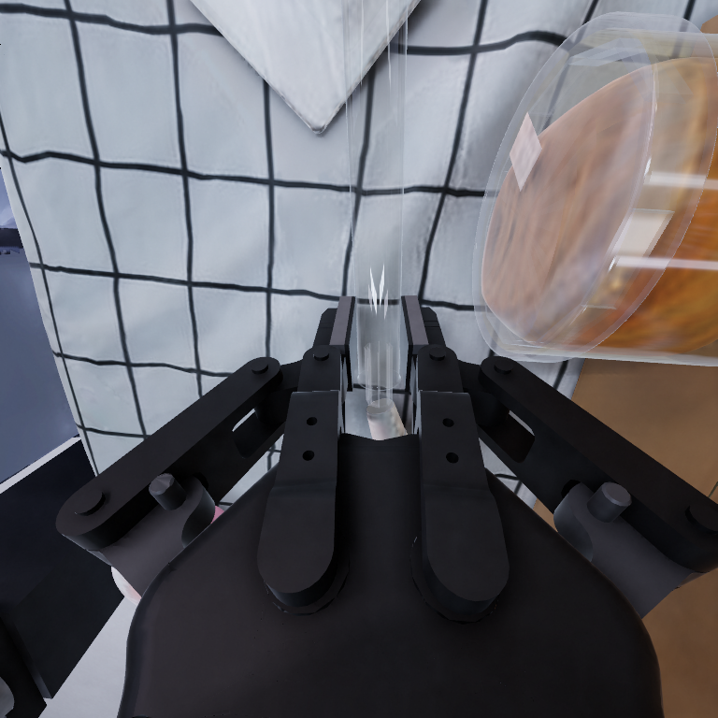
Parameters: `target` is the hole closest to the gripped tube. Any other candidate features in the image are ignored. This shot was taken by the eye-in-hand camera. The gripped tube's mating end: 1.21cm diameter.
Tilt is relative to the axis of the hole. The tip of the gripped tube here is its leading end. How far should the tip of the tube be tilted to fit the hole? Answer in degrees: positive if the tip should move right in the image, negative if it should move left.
+14°
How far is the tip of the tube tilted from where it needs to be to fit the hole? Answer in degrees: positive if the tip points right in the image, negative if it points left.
-14°
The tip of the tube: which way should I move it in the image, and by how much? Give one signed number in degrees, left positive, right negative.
-14°
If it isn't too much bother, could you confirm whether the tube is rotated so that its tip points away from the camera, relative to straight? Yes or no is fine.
Yes
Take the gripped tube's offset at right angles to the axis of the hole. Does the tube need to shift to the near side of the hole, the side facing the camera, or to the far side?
far
